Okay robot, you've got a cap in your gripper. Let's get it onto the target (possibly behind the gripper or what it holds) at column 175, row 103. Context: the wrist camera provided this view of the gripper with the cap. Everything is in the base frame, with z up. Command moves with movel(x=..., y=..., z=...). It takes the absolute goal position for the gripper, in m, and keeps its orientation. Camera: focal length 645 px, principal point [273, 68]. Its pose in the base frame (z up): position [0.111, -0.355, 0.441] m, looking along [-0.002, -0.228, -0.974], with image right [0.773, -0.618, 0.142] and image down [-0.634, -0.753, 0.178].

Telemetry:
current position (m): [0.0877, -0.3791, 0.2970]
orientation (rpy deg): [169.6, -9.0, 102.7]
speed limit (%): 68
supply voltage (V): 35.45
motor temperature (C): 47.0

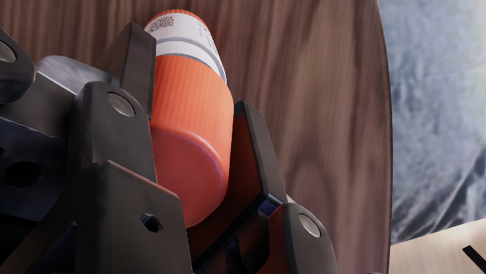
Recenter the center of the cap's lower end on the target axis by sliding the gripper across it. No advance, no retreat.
movel(x=0.0876, y=-0.3798, z=0.2970)
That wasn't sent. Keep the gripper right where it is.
movel(x=0.0877, y=-0.3791, z=0.2970)
